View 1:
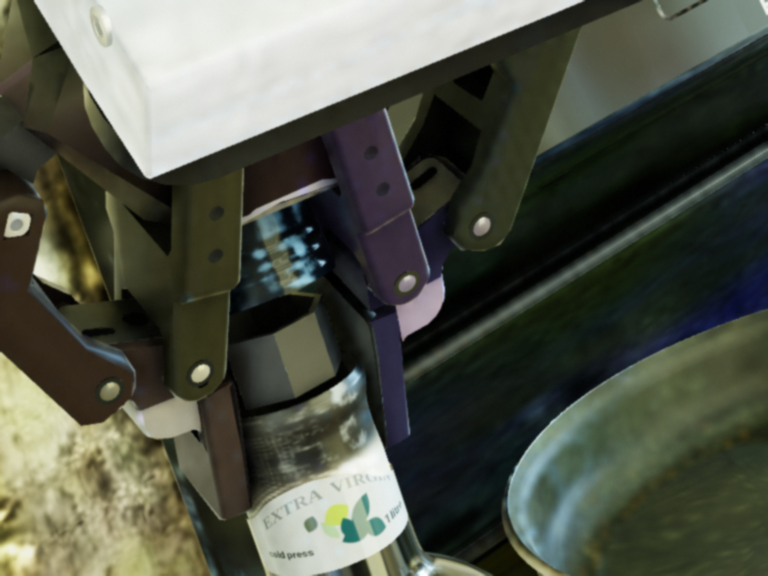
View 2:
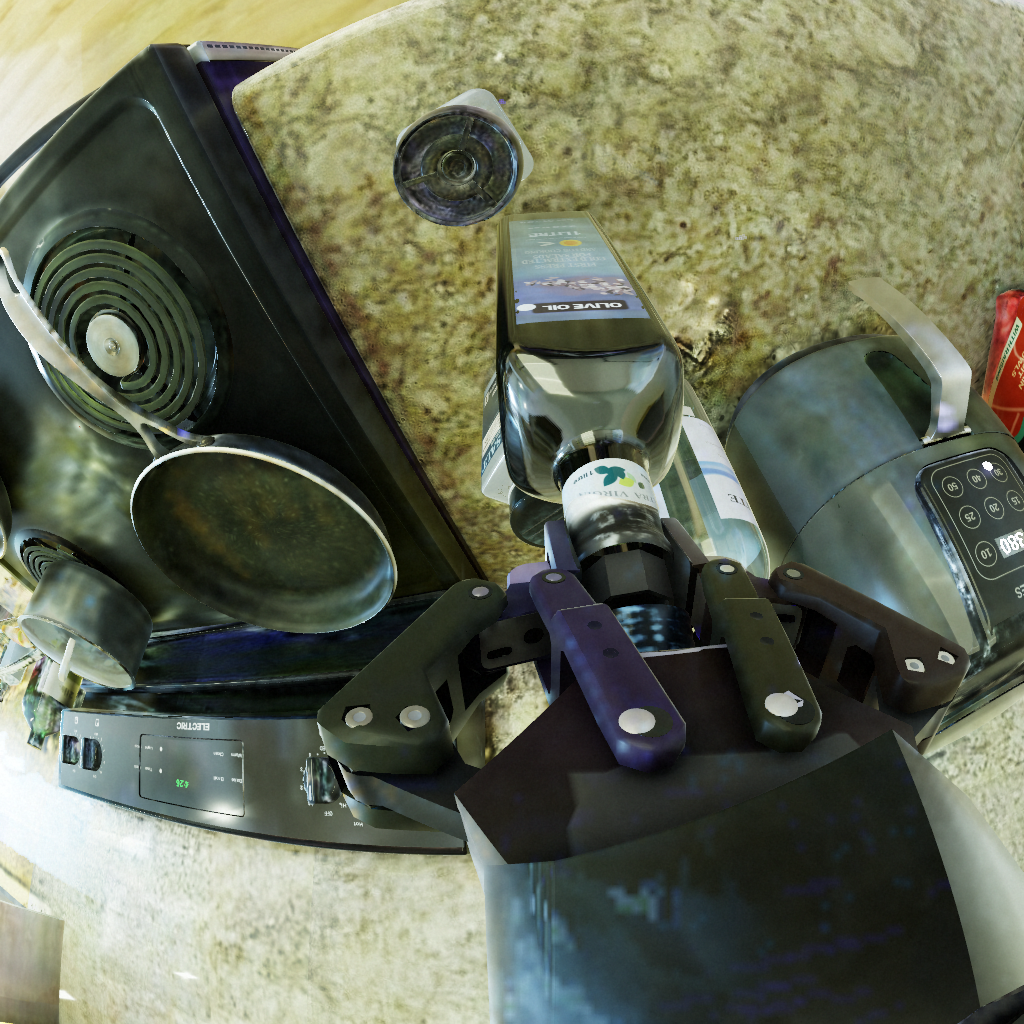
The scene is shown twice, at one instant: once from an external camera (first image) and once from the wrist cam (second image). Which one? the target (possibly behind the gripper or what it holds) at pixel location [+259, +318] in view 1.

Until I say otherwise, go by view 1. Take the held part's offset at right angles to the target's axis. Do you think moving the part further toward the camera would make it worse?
Yes
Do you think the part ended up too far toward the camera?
Yes
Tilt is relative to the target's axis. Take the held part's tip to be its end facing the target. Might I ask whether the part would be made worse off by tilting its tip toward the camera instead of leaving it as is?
Yes
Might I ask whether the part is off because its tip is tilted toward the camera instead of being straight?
Yes
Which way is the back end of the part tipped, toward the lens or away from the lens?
Away from the lens
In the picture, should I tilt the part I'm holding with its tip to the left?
Yes
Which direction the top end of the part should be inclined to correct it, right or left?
It should be inclined to the right.
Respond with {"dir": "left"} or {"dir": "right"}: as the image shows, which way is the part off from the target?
{"dir": "right"}
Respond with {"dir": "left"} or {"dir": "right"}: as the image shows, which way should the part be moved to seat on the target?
{"dir": "left"}
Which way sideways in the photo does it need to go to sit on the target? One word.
left
